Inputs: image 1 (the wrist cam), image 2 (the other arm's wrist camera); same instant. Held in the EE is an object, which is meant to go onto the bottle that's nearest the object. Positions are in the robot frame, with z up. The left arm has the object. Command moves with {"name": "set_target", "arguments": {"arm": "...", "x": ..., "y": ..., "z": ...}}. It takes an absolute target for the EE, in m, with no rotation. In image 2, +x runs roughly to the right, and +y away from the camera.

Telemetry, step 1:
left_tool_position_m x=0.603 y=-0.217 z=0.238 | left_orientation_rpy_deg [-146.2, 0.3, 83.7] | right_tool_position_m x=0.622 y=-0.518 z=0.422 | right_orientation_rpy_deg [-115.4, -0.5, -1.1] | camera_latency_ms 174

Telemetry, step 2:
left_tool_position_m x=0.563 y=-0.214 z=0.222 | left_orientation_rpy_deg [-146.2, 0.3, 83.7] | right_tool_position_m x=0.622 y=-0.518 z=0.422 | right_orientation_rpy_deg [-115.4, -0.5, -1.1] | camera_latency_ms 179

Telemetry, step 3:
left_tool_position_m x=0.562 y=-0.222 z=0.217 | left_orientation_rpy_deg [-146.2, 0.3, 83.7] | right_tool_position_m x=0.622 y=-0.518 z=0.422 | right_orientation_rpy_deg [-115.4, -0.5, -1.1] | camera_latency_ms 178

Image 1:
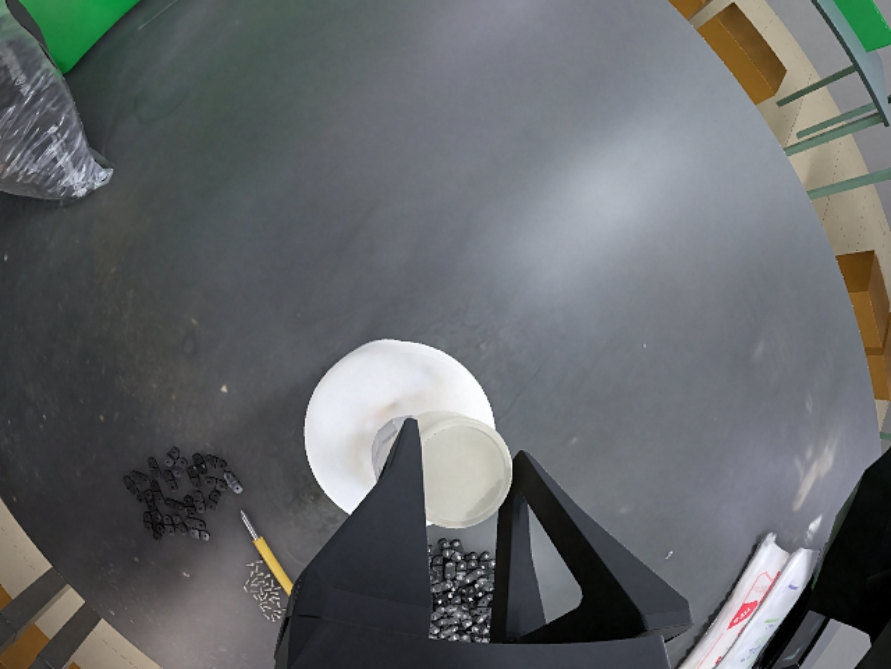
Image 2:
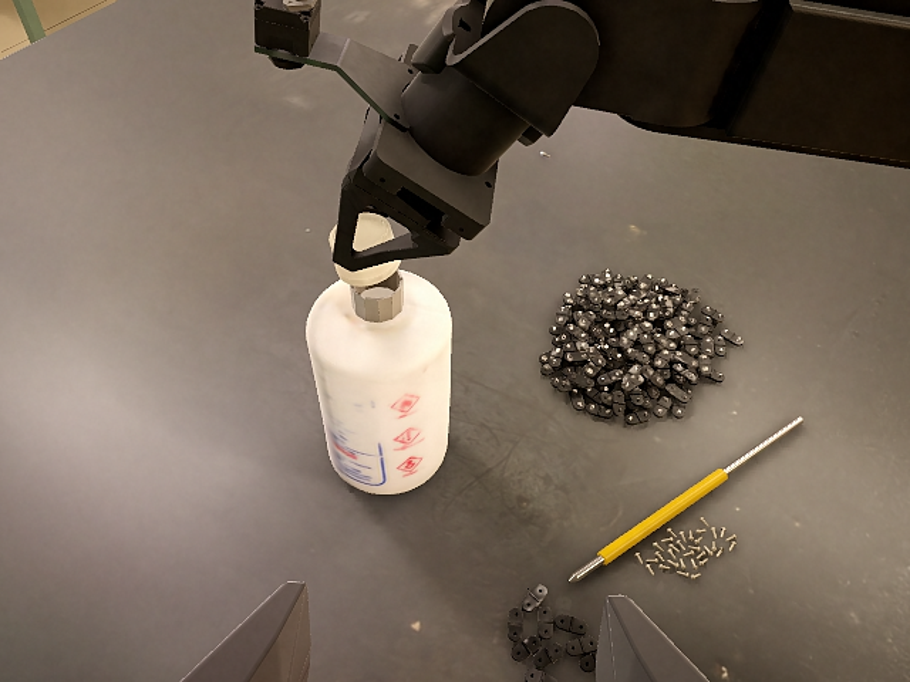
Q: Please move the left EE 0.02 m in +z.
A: {"name": "set_target", "arguments": {"arm": "left", "x": 0.562, "y": -0.222, "z": 0.237}}
